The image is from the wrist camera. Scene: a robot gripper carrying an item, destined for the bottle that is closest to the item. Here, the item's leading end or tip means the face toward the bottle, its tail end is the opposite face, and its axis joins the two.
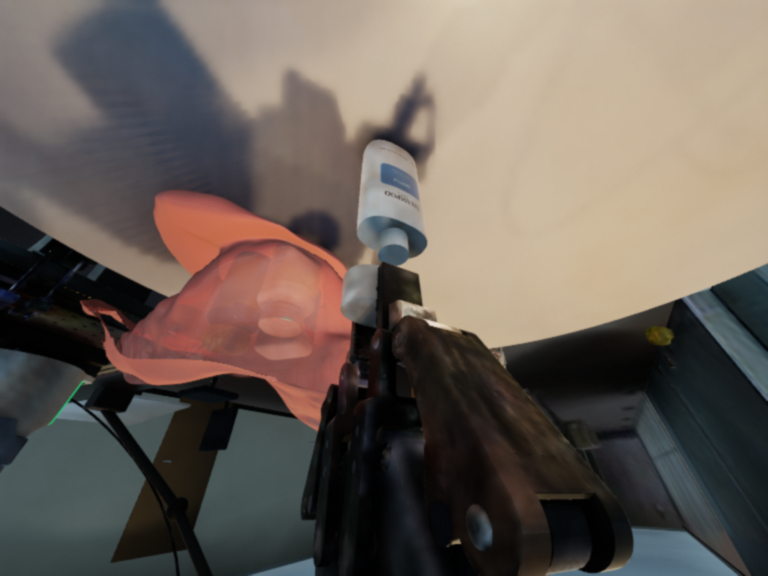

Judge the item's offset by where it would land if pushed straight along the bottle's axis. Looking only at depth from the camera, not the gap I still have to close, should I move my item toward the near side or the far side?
Toward the near side.
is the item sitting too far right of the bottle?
no
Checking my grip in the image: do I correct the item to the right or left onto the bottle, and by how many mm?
Right, 6.1 mm
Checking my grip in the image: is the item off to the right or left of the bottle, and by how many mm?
Left, 6.1 mm
